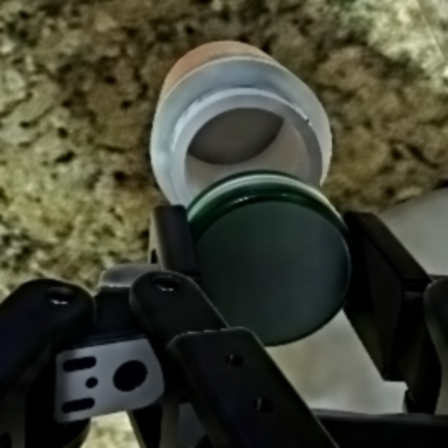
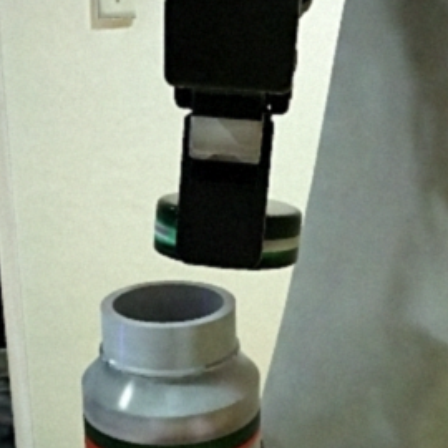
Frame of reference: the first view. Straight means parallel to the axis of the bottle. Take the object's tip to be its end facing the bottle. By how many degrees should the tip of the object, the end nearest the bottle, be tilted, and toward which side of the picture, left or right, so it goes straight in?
3° to the right

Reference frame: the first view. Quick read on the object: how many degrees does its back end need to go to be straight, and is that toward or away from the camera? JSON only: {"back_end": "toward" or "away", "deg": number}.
{"back_end": "toward", "deg": 7}

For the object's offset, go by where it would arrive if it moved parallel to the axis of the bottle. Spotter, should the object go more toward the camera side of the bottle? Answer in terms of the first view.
Yes

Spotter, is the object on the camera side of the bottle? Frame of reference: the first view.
No
